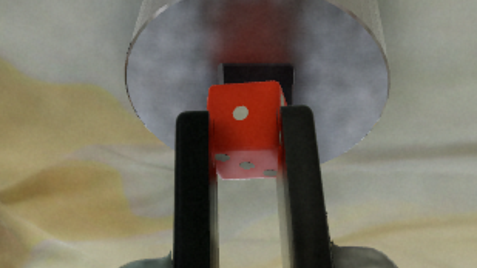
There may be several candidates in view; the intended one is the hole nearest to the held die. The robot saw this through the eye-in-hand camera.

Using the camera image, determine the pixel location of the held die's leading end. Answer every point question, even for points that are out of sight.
(251, 98)
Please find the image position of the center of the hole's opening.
(256, 90)
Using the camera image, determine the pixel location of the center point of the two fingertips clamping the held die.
(244, 129)
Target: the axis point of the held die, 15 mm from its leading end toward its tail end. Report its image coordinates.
(246, 163)
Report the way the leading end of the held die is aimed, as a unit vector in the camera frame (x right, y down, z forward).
[0.05, -0.78, 0.62]
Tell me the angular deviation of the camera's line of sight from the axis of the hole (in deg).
44 degrees
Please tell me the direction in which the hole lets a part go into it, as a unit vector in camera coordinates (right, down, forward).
[0.04, -0.60, 0.80]
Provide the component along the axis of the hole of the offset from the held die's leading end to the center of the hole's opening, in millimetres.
2.3 mm
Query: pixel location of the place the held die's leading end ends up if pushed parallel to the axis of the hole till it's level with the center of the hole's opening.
(251, 91)
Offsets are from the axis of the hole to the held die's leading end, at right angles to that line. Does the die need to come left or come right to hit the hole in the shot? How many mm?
Right, 1.0 mm
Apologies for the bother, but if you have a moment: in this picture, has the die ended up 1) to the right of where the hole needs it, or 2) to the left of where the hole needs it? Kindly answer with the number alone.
2
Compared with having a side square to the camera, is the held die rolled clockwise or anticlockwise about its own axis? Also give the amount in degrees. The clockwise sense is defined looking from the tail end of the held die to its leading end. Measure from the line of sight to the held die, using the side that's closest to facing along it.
Anticlockwise, 14 degrees
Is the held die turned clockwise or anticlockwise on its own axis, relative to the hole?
Anticlockwise
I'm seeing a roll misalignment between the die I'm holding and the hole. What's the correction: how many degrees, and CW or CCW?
10° CW
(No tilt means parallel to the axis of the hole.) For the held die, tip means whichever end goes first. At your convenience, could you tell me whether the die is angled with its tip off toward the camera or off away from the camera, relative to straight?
Toward
